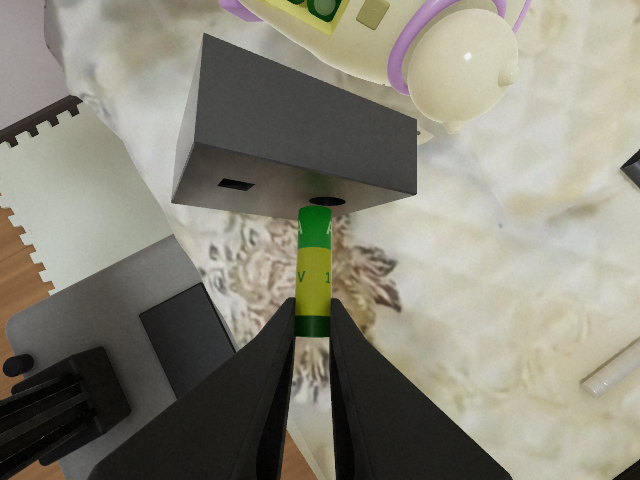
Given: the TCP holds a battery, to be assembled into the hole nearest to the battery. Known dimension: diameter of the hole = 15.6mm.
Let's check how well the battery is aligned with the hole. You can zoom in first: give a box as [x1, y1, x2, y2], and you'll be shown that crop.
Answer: [210, 160, 410, 360]
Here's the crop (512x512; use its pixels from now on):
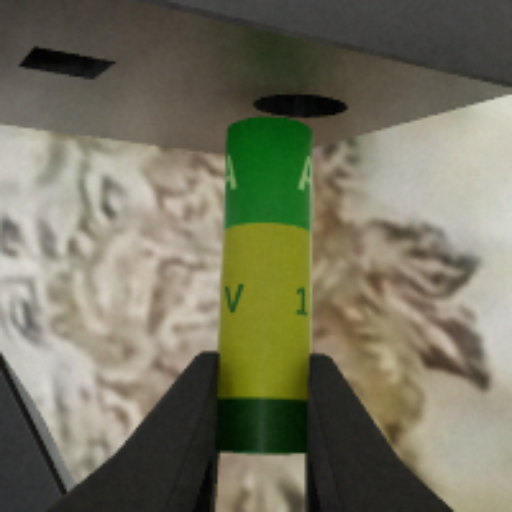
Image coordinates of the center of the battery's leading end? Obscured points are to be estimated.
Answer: [270, 126]
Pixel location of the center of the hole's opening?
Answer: [300, 106]
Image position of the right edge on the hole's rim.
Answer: [347, 108]
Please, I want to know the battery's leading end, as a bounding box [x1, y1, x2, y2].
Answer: [227, 108, 313, 142]
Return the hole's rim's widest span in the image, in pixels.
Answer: 95
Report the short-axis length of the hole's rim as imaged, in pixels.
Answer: 23
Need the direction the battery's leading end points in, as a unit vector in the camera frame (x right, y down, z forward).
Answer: [0.02, -0.95, 0.30]
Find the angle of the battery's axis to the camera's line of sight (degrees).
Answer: 67
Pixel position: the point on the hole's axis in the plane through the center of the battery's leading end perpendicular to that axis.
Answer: [299, 130]
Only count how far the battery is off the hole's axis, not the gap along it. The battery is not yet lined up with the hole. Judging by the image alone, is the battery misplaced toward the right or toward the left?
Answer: Toward the left
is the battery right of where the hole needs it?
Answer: no
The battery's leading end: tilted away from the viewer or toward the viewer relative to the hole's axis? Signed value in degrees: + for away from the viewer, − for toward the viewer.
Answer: 11
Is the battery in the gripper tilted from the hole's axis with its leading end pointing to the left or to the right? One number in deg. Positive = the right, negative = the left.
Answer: -1
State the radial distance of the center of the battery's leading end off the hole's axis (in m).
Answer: 0.0053
